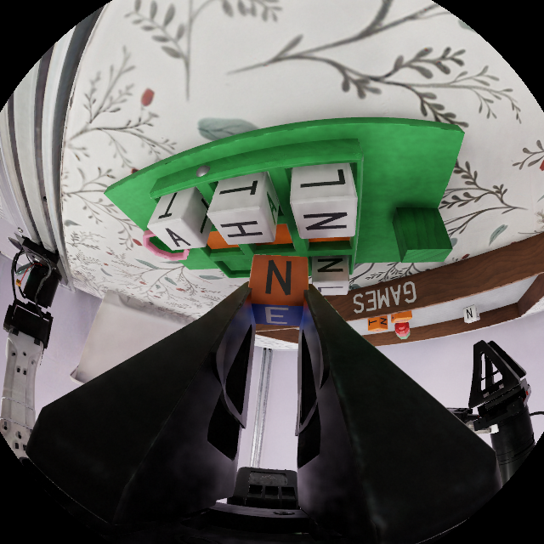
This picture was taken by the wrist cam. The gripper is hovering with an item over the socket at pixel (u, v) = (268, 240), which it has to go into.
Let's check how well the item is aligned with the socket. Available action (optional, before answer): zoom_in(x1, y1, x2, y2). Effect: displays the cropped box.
zoom_in(160, 150, 350, 340)
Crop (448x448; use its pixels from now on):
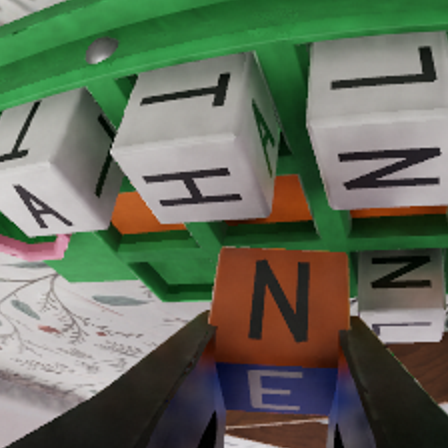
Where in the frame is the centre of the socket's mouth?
(256, 214)
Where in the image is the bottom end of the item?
(283, 282)
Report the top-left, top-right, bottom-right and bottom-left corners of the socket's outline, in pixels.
(184, 186), (298, 175), (320, 240), (222, 245)
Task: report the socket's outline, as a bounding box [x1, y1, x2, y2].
[184, 175, 320, 245]
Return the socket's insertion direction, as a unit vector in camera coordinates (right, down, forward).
[0.10, -0.90, 0.43]
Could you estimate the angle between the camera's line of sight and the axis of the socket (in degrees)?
56°
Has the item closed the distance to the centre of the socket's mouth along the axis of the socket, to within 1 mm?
No
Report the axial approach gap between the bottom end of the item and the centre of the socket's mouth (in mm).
21 mm
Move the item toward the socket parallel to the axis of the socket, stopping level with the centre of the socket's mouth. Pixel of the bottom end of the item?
(292, 182)
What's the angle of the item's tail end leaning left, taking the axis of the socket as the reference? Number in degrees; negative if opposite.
-1
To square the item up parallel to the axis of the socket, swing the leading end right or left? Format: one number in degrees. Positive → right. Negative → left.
1
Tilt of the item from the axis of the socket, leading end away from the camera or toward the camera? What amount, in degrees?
Away, 9°
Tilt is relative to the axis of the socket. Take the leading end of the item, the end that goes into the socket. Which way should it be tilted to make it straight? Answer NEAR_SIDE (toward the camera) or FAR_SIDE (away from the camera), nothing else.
NEAR_SIDE
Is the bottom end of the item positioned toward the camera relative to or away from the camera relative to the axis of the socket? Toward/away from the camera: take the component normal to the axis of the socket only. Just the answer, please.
Toward
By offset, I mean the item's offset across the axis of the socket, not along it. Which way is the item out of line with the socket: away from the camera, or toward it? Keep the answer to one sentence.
It is out of line toward the camera.
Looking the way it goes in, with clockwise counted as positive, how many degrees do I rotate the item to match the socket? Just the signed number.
-13
